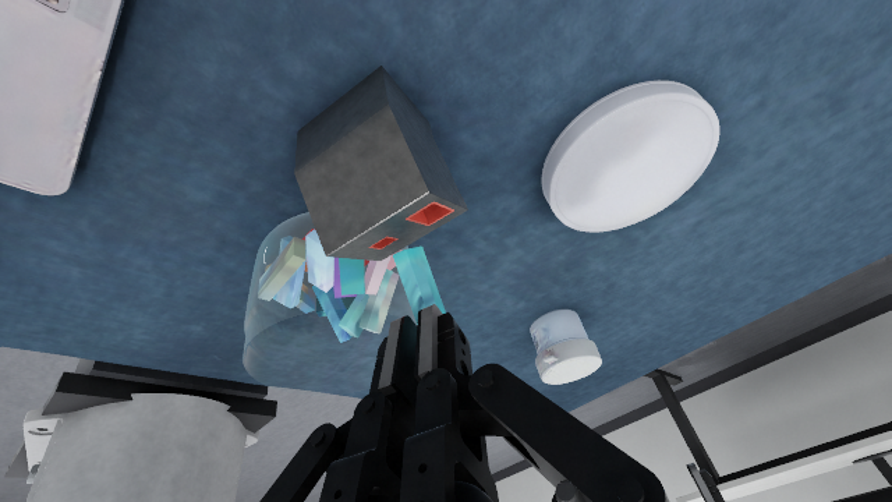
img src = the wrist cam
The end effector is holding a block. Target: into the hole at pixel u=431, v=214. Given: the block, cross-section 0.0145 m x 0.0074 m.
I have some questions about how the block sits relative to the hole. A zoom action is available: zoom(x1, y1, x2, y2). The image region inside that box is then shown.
zoom(300, 150, 490, 340)
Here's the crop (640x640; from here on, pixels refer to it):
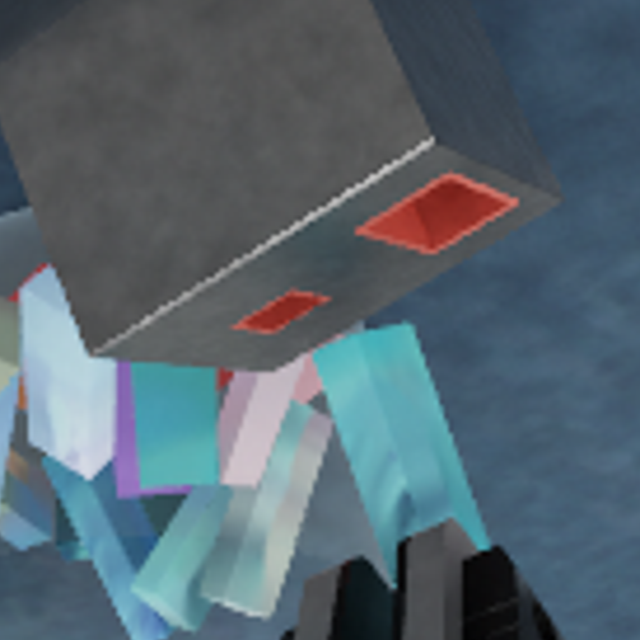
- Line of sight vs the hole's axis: 71 degrees
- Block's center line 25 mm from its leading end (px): (425, 517)
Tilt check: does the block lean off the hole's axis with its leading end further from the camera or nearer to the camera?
Nearer
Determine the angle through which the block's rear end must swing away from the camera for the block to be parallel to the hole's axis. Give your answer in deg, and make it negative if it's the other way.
-11
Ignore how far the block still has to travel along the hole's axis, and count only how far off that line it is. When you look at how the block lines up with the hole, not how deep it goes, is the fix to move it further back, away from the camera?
No
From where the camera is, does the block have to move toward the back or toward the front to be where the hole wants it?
front
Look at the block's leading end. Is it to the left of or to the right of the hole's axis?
Left
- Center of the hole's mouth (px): (440, 216)
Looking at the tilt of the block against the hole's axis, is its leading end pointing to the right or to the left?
Right
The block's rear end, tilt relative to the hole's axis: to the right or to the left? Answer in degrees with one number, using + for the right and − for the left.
-4
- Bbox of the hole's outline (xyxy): [364, 178, 510, 249]
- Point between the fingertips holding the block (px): (417, 636)
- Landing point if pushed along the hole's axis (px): (339, 283)
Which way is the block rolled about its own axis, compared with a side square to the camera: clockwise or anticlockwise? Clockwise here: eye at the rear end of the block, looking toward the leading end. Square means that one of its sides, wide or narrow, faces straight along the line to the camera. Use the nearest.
Anticlockwise
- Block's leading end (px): (361, 335)
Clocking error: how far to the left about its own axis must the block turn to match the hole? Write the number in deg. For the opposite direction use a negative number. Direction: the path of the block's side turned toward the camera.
-8
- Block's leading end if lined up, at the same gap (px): (465, 269)
